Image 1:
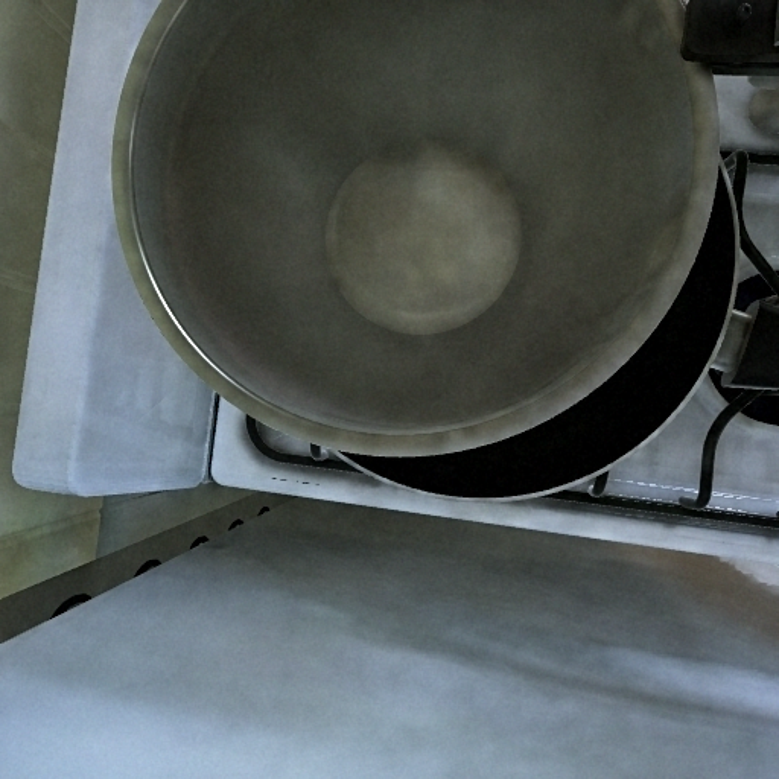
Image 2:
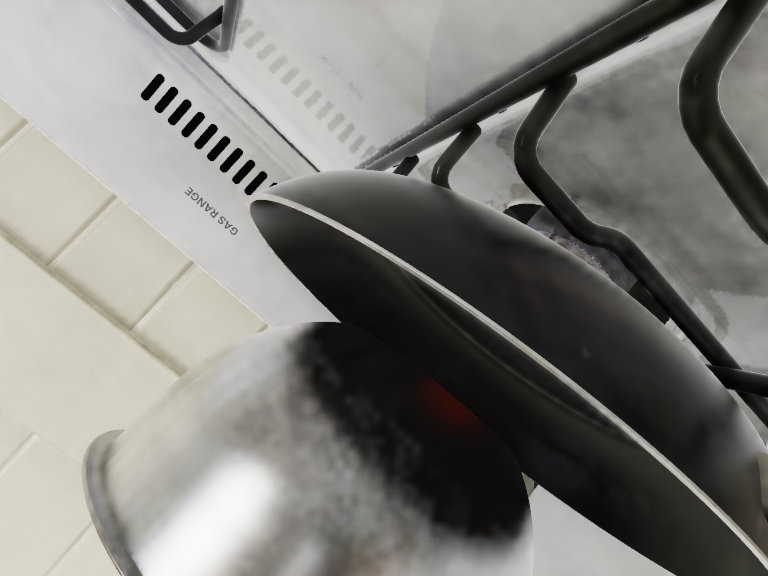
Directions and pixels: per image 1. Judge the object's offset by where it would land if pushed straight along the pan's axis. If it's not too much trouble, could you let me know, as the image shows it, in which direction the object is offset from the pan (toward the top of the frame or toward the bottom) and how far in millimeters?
Toward the top of the frame, 7.7 mm

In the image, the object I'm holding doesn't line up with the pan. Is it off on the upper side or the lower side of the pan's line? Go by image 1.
upper

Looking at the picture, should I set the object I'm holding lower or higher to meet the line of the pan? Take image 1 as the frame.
lower

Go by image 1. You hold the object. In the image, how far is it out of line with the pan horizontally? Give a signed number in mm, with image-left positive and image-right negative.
+29.9 mm

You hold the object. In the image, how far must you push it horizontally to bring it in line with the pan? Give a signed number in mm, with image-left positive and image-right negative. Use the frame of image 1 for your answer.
-29.9 mm

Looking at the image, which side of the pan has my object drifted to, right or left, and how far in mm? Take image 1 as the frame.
Left, 29.9 mm
